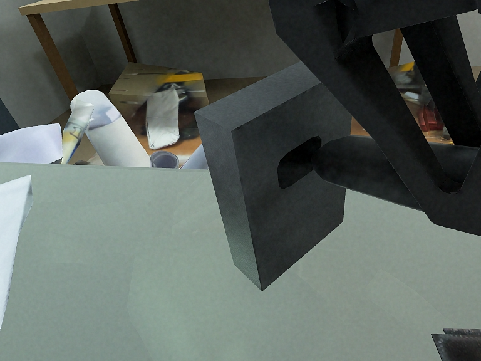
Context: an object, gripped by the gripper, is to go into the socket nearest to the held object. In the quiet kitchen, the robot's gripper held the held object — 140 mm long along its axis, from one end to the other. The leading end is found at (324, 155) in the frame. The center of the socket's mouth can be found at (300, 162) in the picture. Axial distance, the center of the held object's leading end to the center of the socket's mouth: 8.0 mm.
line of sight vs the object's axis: 51.4°
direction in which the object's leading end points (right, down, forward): [-0.58, -0.22, 0.79]
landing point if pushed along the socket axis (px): (311, 149)
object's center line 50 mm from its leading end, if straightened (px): (439, 206)

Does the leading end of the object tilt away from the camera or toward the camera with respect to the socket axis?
away

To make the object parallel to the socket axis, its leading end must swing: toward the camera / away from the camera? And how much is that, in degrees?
toward, 9.3°

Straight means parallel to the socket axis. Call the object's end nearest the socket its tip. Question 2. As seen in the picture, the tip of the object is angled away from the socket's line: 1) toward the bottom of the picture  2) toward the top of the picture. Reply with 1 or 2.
1

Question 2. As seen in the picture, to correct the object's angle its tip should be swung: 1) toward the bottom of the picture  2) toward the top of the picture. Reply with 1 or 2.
2

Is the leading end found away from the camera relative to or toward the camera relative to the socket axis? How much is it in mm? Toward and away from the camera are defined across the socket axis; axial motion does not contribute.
away, 3.0 mm

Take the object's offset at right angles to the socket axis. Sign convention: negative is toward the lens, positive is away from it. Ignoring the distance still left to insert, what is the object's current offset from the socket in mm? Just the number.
3.0
